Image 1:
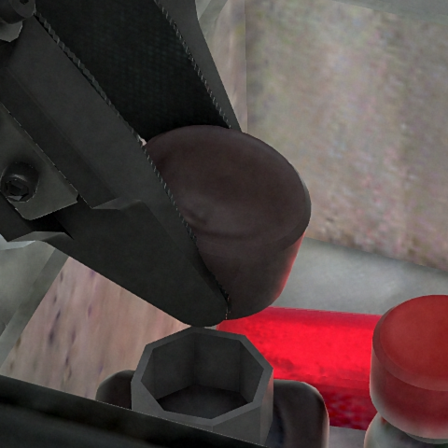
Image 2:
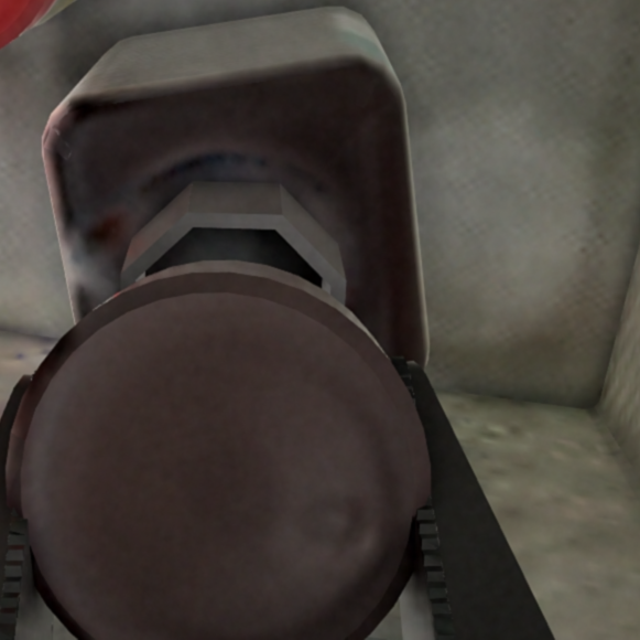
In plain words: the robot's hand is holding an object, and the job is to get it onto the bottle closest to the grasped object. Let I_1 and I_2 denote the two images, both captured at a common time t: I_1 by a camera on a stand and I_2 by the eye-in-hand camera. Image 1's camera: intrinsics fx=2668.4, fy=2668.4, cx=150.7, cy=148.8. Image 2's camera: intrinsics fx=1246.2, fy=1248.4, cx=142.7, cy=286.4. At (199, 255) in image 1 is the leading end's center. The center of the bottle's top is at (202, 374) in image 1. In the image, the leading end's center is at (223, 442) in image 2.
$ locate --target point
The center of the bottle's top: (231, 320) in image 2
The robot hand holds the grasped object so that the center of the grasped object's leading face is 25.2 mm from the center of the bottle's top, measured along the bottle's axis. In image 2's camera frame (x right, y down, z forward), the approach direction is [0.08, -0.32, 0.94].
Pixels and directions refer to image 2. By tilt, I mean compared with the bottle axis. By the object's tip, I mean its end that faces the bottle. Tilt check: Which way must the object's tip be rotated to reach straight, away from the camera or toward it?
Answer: The tip must be rotated 15° toward the camera.

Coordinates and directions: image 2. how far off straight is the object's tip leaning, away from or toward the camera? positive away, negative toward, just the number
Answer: +15°

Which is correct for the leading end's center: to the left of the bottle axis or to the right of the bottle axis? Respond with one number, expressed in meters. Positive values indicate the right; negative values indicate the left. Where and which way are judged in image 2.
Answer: 0.000

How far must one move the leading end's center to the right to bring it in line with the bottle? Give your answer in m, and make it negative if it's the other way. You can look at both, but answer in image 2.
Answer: 0.000

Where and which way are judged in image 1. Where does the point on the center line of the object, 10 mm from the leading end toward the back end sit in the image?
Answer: (215, 209)

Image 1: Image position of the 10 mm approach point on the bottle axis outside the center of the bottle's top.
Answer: (202, 328)

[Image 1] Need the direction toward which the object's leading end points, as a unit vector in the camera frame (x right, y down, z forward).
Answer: [-0.23, 0.70, 0.68]

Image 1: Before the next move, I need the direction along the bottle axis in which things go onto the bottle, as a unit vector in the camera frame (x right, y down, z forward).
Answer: [0.02, 0.77, 0.64]

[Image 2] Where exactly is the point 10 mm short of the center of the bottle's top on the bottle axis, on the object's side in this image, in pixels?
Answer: (229, 361)

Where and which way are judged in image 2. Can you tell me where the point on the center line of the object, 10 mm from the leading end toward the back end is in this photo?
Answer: (221, 471)

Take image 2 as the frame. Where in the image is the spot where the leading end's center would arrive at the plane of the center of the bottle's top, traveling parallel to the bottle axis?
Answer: (229, 324)

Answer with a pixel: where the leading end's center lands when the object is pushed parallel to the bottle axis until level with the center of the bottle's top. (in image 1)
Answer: (200, 373)

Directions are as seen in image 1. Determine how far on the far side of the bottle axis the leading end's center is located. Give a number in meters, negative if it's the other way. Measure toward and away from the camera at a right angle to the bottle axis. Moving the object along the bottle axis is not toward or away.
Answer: 0.000

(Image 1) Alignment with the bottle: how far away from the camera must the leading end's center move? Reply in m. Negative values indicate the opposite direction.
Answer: 0.000
